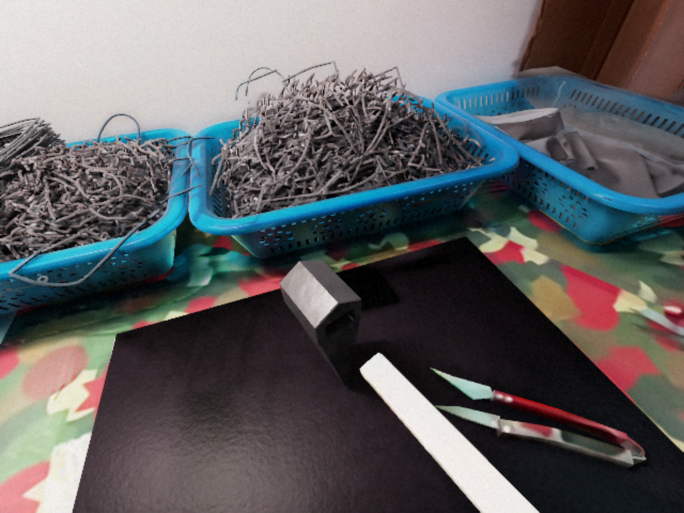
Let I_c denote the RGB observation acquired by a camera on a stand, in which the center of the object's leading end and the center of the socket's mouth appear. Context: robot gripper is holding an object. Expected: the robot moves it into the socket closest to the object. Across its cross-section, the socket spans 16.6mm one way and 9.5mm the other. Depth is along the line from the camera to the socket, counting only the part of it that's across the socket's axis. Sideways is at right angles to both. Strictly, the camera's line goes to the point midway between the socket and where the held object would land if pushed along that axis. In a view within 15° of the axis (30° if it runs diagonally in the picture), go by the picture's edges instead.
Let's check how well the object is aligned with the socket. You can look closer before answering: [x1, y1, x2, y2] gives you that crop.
[260, 270, 480, 490]
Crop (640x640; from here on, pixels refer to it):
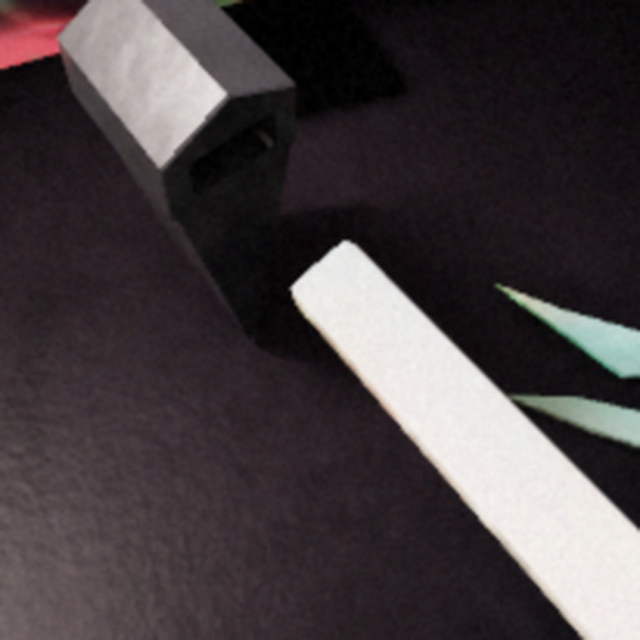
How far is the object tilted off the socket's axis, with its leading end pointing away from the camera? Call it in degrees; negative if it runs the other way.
9
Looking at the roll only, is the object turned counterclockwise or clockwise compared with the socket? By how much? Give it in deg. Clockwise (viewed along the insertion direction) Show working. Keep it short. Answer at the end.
Across its leading end, its midline runs from (289, 294) to (349, 242)
Matched to the socket, that would run from (288, 291) to (350, 246)
So it's rolled about 9° counterclockwise
Answer: counterclockwise, 9°
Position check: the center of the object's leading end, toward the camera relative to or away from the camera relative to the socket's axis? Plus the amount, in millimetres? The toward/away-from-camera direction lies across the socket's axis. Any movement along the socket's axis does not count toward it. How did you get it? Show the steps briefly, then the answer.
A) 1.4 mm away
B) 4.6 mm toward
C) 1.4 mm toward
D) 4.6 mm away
Leading end at (319, 268), socket at (234, 154)
Gap along the axis ≈ 21.1 mm
Pushed straight in, it lands at (236, 170)
Its miss has a component of 13.5 px away from the camera
Scale that way ≈ 2.96 px/mm
Offset = 13.5 / 2.96 = 4.6 mm
Answer: D
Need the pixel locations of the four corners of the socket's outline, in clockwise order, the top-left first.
(188, 165), (275, 109), (276, 143), (193, 198)
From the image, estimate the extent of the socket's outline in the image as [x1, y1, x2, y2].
[188, 109, 276, 198]
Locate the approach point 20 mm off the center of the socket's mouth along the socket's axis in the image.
(315, 247)
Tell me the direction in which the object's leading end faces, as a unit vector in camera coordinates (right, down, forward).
[-0.56, -0.43, 0.71]
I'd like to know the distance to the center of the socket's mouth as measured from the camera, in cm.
14.6 cm
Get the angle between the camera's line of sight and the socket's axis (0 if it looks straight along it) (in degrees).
62°
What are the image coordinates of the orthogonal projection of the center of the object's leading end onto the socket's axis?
(320, 252)
